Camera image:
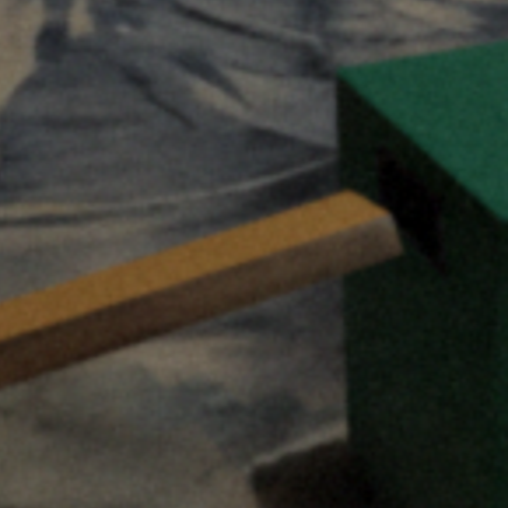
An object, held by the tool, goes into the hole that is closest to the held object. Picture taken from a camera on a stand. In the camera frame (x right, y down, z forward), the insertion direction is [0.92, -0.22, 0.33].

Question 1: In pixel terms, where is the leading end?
(376, 219)
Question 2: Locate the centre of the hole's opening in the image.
(410, 207)
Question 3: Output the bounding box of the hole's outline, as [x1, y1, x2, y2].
[383, 154, 440, 267]
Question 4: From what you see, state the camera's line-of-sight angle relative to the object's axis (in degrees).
72
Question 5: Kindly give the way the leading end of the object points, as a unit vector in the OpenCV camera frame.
[0.90, -0.32, 0.29]
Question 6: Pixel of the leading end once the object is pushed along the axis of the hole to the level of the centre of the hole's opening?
(418, 210)
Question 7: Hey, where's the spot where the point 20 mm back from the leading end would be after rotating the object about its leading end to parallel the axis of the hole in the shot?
(178, 263)
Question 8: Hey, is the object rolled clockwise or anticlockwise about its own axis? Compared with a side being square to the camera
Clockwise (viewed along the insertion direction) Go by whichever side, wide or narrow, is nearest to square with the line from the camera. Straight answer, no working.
clockwise
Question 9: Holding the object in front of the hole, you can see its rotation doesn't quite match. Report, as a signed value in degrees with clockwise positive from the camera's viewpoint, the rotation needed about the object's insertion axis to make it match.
+12 degrees
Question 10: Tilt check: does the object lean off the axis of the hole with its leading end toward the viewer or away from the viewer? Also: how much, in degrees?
2° toward
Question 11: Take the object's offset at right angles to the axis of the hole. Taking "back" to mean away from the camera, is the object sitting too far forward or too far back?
too far forward
